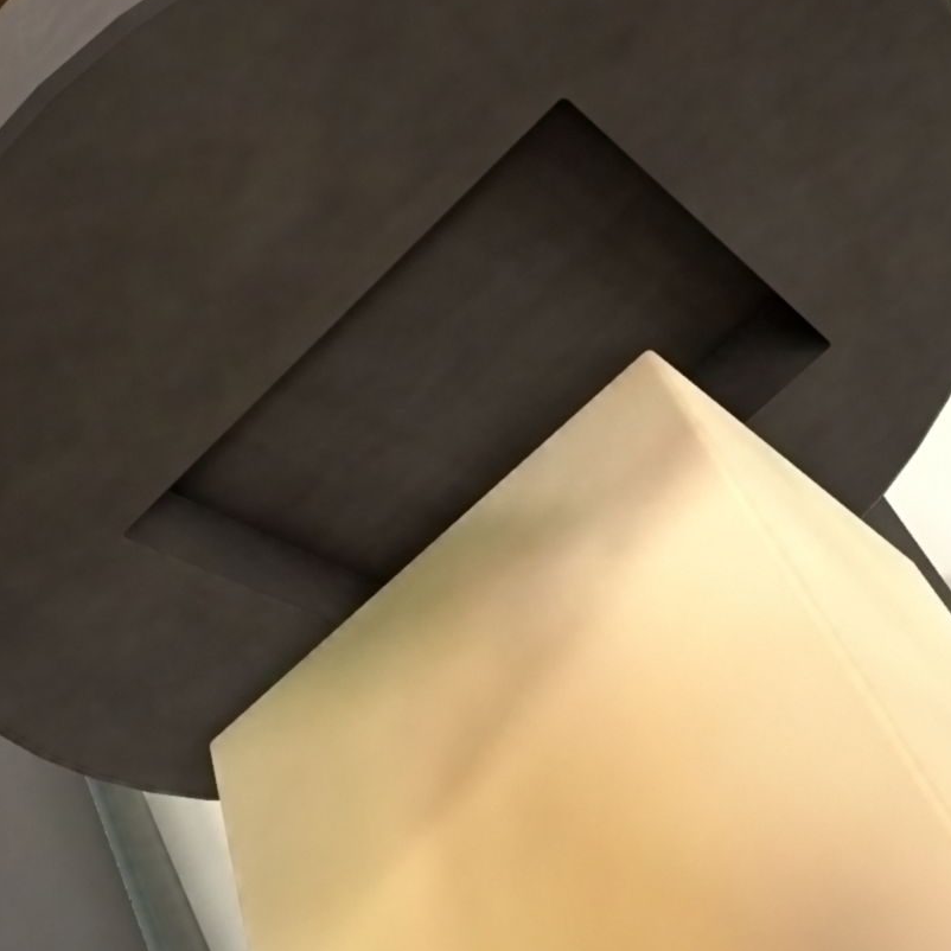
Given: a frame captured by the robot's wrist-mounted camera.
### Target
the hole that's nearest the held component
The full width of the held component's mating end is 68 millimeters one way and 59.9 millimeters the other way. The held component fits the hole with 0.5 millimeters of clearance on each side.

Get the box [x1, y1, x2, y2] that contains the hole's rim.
[120, 95, 833, 674]
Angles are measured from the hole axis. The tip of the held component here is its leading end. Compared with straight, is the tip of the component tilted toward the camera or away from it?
The tip is tilted 4° away from the camera.
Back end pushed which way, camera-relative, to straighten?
Away from the camera.
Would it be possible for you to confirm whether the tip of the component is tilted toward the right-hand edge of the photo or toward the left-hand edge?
It is tilted toward the right-hand edge.
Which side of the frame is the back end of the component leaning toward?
Left
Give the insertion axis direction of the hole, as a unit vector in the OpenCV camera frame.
[-0.38, -0.63, 0.68]
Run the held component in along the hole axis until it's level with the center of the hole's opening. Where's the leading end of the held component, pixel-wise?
(521, 531)
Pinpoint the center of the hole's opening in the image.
(504, 432)
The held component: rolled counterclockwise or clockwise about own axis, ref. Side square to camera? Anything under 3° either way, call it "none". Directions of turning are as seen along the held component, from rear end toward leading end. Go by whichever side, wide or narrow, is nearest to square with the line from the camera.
Counterclockwise
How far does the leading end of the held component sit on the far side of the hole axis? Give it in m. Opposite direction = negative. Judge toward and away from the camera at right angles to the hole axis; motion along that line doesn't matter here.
0.0186
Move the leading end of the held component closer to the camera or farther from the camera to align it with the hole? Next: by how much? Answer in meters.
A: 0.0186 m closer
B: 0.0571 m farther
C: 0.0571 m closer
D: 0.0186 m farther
A
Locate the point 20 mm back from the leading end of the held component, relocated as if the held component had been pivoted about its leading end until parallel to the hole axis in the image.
(654, 781)
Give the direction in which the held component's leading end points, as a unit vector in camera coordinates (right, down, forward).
[-0.32, -0.60, 0.74]
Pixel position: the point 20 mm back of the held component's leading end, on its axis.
(643, 779)
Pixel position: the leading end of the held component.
(581, 645)
